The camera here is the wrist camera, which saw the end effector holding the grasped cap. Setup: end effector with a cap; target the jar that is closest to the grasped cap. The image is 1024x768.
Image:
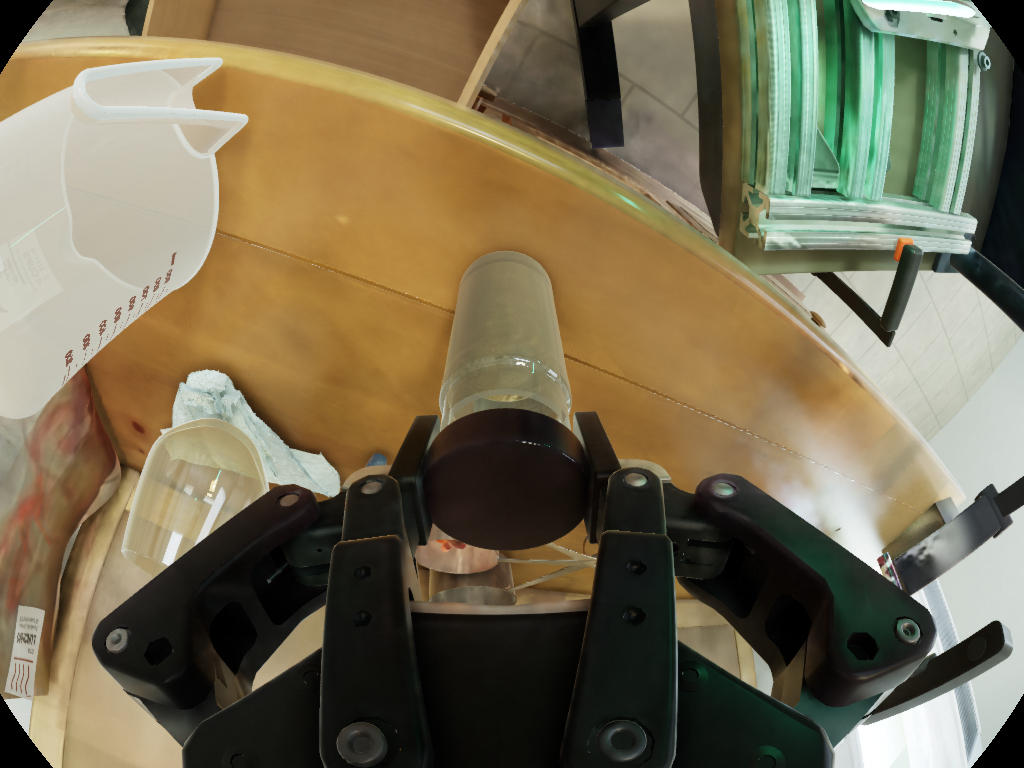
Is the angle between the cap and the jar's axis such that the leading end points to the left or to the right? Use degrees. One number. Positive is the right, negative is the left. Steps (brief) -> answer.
Leading end at (506, 471)
10 mm back along its center line: (506, 499)
If it were straight, that would be at (506, 502)
The difference has a component of 0.3 px to the left
At about 3.89 px/mm, that's 0.3 / 3.89 = 0.1 mm
Its tail end leans asin(0.1 / 10) = 1° that way, so its leading end points to the right
Answer: 1

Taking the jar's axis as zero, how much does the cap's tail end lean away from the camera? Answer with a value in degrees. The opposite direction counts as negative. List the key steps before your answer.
Leading end at (506, 471)
10 mm back along its center line: (506, 499)
If it were straight, that would be at (506, 502)
The difference has a component of 3.0 px nearer to the camera
At about 2.01 px/mm, that's 3.0 / 2.01 = 1.5 mm
Its tail end leans asin(1.5 / 10) = 9° that way, so its leading end points further from the camera
Answer: -9
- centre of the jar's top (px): (505, 436)
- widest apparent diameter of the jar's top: 130 px
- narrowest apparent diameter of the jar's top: 84 px
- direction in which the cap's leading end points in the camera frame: [-0.01, -0.55, 0.83]
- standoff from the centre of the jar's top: 12.5 mm
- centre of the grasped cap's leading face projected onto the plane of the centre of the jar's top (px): (506, 436)
